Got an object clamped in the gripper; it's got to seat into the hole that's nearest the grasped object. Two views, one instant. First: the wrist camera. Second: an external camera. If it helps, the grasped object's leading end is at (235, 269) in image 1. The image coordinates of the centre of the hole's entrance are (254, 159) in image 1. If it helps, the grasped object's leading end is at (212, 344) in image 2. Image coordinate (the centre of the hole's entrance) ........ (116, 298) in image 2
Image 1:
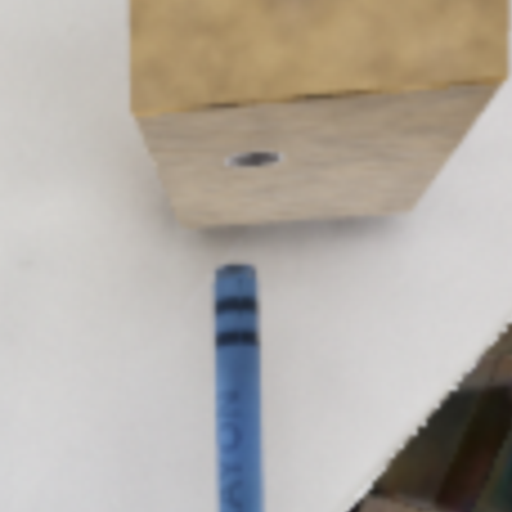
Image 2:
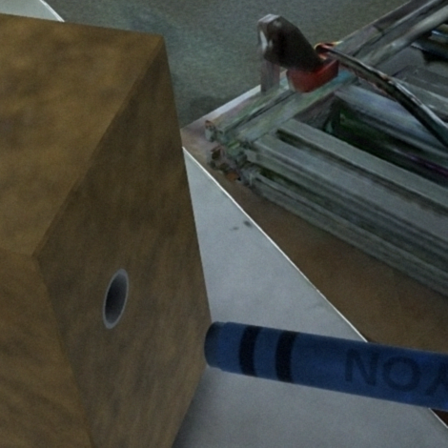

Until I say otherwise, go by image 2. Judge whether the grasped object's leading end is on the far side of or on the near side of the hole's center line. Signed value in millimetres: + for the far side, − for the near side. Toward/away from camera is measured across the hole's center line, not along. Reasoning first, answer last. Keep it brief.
Image 2: leading end at (212, 344), hole at (116, 298)
Image 1: leading end at (235, 269), hole at (254, 159)
Let g be the gap along the axis, d the offset away from image 2's camera, and s the offset downward in image 2
s ≈ 2.9 mm
In image 2 it looks 16.6 mm out along the axis: 0.93 g + 0.36 d = 16.6
In image 1 it looks -3.5 mm across the axis (right is positive): 0.55 d - 0.83 s = -3.5
Solving: g = 18.6 mm, d = -2.0 mm
Answer: -2.0
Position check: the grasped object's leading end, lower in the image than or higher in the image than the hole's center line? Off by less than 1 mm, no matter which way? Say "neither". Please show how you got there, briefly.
Leading end at (212, 344), hole at (116, 298)
Gap along the axis ≈ 18.5 mm
Pushed straight in, it lands at (108, 314)
Its miss has a component of 17.3 px toward the bottom of the picture
Scale that way ≈ 5.9 px/mm
Offset = 17.3 / 5.9 = 2.9 mm
Answer: lower
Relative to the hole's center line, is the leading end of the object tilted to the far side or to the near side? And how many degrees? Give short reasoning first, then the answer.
If it were straight, the object would be seen about 74° from end-on
It's seen about 66° from end-on
Its rear end leans 74 - 66 = 8° to the near side, so its leading end points to the far side
Answer: far side, 8 degrees
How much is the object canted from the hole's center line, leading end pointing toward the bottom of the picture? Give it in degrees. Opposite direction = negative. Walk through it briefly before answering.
Leading end at (212, 344)
30 mm back along its center line: (405, 375)
If it were straight, that would be at (407, 400)
The difference has a component of 23.0 px toward the top of the picture
At about 6.94 px/mm, that's 23.0 / 6.94 = 3.3 mm
Its rear end leans asin(3.3 / 30) = 6° that way, so its leading end points toward the bottom of the picture
Answer: 6
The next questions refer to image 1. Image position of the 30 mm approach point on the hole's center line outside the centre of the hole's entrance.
(255, 334)
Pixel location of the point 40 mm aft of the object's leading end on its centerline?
(240, 495)
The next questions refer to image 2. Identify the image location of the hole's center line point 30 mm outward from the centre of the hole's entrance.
(289, 346)
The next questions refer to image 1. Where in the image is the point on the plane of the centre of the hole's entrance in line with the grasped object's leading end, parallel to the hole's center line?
(233, 161)
